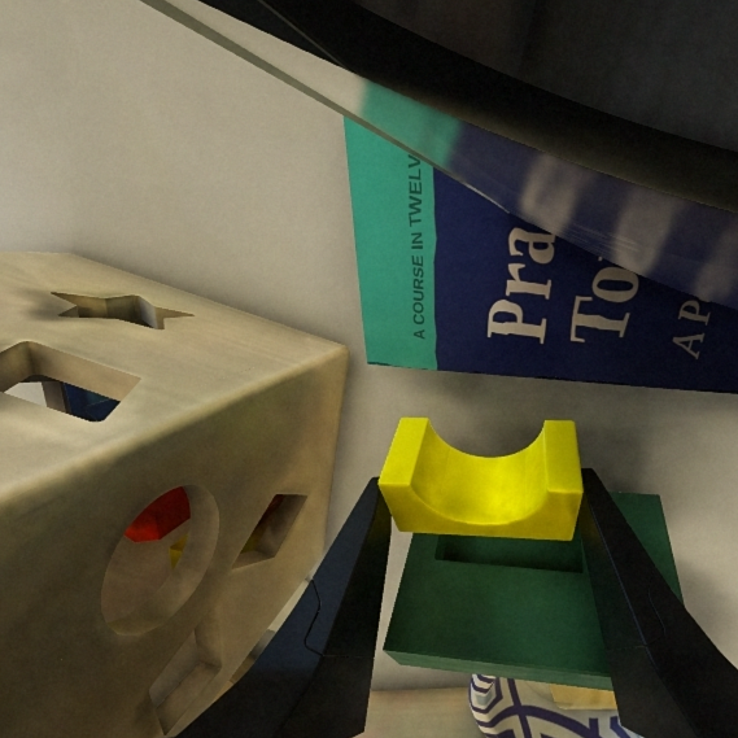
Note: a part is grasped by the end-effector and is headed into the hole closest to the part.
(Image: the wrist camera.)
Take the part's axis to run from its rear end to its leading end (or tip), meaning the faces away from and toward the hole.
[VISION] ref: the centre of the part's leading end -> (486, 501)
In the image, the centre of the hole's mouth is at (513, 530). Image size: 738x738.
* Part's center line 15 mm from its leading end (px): (484, 476)
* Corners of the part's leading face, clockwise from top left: (416, 468), (566, 472), (572, 542), (397, 533)
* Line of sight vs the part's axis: 35°
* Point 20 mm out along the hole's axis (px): (513, 505)
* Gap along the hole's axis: 25 mm
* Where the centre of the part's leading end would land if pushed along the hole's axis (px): (489, 532)
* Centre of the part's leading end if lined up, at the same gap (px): (513, 498)
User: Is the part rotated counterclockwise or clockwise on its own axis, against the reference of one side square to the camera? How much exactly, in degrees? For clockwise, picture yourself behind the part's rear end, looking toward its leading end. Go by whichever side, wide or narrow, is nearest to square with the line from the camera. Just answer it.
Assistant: Clockwise, 9°
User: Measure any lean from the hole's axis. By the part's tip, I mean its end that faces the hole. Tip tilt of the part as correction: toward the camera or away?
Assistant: As correction, the tip should be tilted 3° away from the camera.
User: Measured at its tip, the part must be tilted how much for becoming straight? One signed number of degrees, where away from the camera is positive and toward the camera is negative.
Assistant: +3°
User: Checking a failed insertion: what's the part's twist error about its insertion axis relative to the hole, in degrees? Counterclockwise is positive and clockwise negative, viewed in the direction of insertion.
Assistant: 2°
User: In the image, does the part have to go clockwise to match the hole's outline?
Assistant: Yes.
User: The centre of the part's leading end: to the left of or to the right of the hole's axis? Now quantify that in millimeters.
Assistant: Left, 10 mm
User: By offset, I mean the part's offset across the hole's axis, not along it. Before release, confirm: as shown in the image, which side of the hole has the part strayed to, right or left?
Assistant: Left
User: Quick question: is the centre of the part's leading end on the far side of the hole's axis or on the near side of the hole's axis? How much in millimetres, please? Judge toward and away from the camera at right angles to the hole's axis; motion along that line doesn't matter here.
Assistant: Near side, 1 mm
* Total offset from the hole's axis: 10 mm
